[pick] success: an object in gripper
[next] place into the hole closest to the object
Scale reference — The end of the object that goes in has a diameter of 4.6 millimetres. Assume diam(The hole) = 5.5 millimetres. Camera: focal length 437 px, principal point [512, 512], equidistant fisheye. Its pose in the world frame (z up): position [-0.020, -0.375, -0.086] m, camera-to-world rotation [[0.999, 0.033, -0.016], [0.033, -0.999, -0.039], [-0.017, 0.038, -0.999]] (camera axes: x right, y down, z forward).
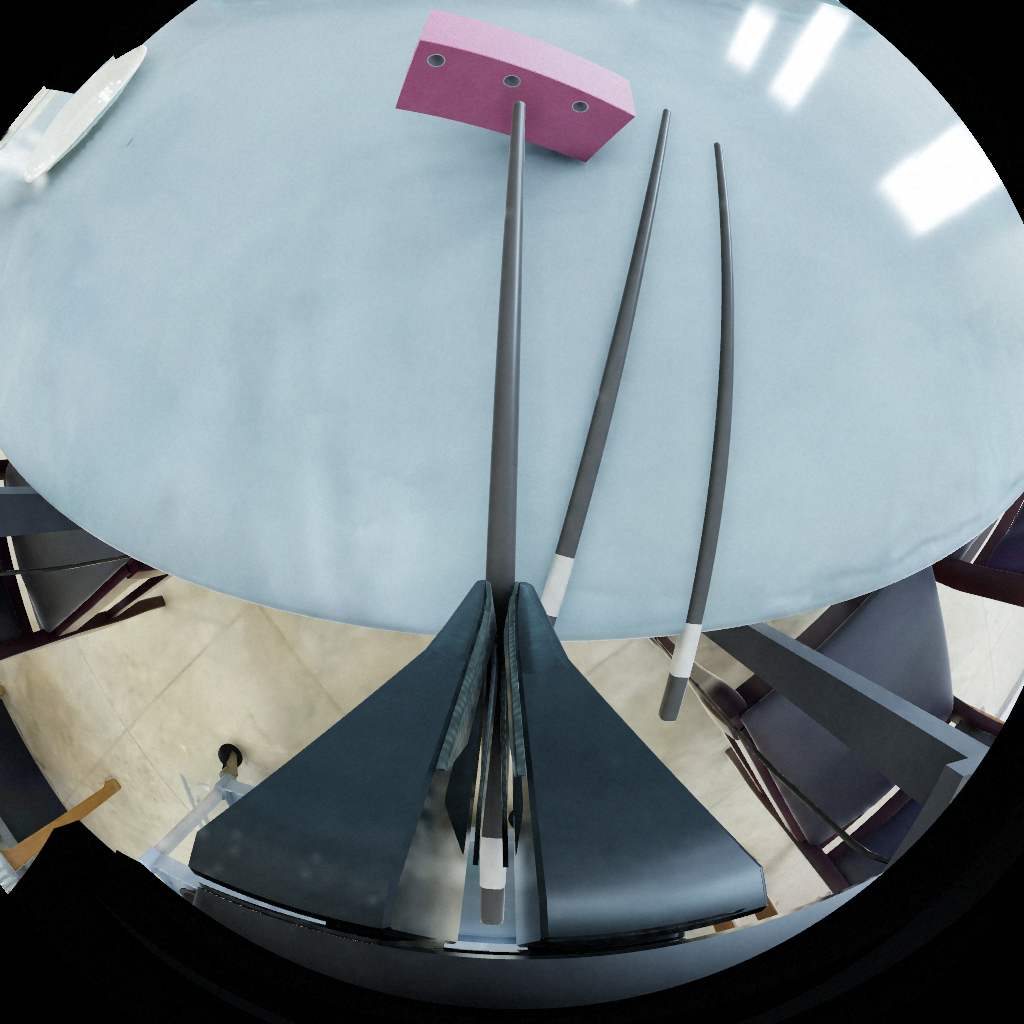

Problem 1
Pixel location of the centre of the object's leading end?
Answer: [519, 103]

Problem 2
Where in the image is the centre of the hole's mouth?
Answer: [511, 81]

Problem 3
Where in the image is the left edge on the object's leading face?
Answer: [512, 103]

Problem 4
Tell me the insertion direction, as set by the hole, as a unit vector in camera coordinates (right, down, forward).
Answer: [0.03, -1.00, -0.04]

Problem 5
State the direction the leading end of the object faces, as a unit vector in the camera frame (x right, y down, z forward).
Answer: [0.03, -1.00, 0.03]

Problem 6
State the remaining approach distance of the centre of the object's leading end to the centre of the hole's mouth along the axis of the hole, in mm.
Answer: 11.9 mm

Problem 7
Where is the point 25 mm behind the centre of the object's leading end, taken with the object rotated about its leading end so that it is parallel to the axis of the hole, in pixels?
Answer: [517, 146]

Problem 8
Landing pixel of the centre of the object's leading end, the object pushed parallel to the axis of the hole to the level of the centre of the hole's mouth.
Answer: [519, 86]

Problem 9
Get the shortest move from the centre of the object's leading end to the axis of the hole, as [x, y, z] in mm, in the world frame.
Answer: [-2.9, 0.0, 2.8]

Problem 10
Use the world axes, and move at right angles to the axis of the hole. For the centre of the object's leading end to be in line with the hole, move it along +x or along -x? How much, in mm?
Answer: 2.9 mm -x

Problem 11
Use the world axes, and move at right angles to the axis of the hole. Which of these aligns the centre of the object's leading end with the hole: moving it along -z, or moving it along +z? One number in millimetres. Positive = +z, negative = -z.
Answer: 2.8

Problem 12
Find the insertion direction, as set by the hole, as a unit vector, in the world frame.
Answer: [0.00, 1.00, 0.00]

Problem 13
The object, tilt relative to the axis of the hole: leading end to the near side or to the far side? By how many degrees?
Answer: 4 degrees to the far side

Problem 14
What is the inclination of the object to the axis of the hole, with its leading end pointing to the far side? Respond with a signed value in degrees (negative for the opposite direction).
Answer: 4

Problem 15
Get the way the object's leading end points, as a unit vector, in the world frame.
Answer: [0.00, 1.00, -0.07]

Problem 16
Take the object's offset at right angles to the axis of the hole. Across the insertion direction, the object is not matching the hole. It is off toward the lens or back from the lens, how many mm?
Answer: Back from the lens, 2.6 mm.

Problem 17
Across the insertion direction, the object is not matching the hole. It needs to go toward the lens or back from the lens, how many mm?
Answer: Toward the lens, 2.6 mm.

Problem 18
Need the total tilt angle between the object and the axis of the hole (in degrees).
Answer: 4
